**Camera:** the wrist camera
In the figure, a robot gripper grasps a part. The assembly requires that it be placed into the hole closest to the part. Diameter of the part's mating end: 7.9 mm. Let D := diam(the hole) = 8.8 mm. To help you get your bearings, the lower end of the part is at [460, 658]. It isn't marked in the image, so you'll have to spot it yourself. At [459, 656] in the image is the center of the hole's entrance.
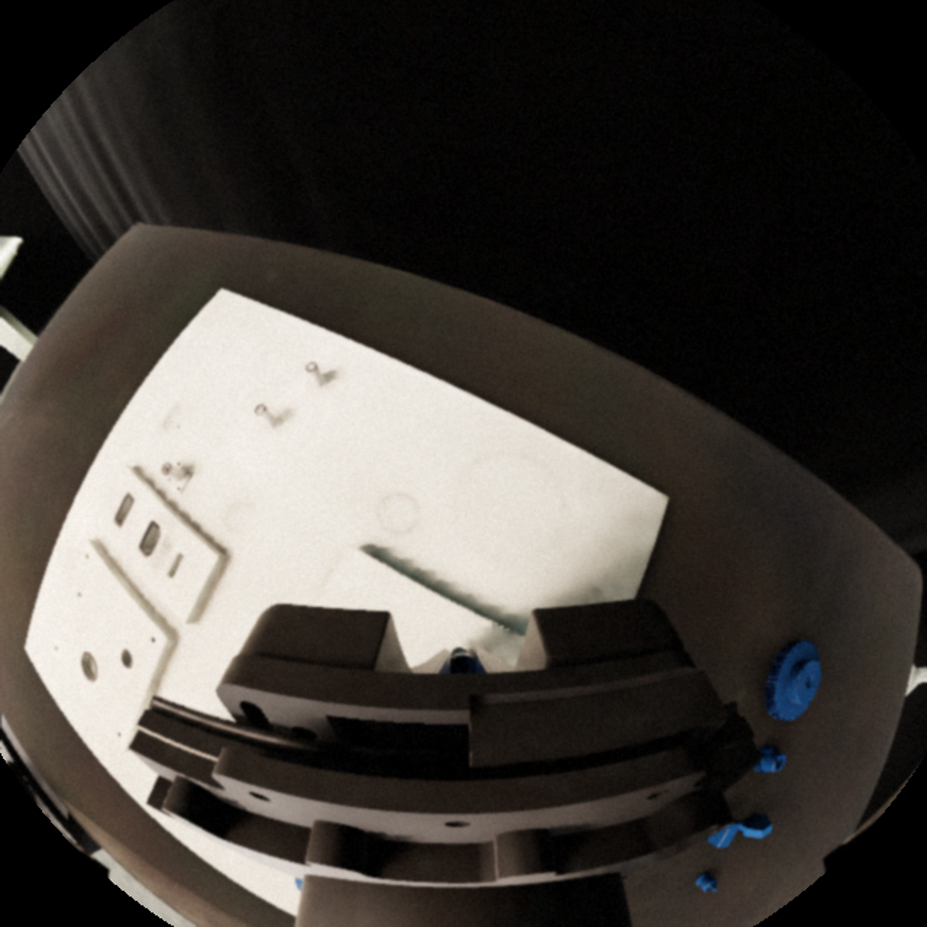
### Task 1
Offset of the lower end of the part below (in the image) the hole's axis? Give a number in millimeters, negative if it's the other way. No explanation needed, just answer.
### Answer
+1.5

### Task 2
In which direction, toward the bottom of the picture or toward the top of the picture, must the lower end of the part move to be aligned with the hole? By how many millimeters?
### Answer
up, 1.5 mm
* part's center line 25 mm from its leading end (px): [462, 668]
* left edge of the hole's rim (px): [450, 656]
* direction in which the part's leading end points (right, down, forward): [-0.04, 0.35, 0.94]
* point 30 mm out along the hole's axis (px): [462, 667]

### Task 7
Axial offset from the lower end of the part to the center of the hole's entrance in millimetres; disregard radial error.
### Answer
Hard to tell from nearly end-on: probably 0 to 10 mm. A side view would help.
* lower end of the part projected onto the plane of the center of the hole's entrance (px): [460, 658]
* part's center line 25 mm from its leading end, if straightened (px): [463, 668]
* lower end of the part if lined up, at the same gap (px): [459, 656]
